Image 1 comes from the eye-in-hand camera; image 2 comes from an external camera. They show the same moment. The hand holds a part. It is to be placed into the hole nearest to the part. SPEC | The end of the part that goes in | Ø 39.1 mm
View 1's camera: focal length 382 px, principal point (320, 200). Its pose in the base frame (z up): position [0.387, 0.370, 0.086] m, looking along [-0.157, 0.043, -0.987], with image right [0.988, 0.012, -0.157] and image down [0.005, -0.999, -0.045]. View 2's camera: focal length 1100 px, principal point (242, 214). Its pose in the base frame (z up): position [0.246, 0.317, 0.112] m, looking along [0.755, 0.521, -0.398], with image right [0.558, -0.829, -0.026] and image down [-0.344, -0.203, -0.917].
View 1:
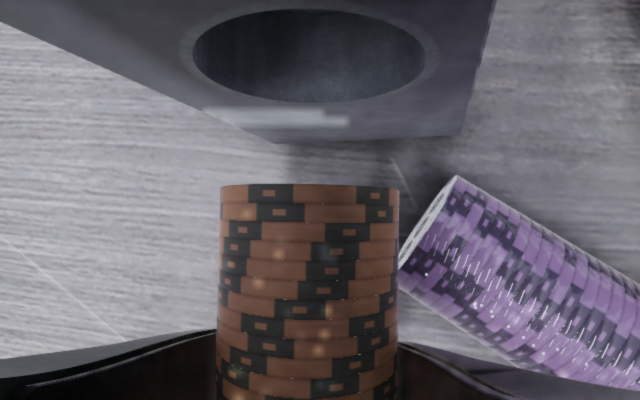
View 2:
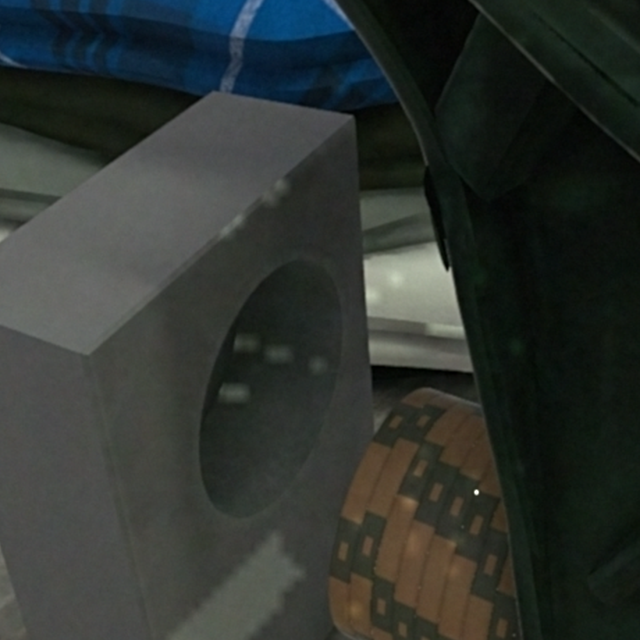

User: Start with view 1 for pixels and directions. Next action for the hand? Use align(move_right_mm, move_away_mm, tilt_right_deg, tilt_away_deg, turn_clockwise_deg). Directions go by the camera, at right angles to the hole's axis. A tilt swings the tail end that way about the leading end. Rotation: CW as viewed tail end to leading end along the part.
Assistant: align(-0.4, -13.6, 0, -1, 0)
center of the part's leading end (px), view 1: (310, 189)
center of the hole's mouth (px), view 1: (310, 69)
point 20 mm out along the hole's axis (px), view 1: (308, 174)
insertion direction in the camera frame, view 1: [0.01, -1.00, 0.04]
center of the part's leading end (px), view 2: (392, 510)
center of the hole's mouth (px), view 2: (277, 388)
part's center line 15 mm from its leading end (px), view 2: (483, 547)
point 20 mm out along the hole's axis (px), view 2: (389, 426)
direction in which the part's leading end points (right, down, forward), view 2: [-0.82, -0.22, 0.52]
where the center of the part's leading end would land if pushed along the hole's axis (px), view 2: (271, 464)
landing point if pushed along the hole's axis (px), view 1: (311, 92)
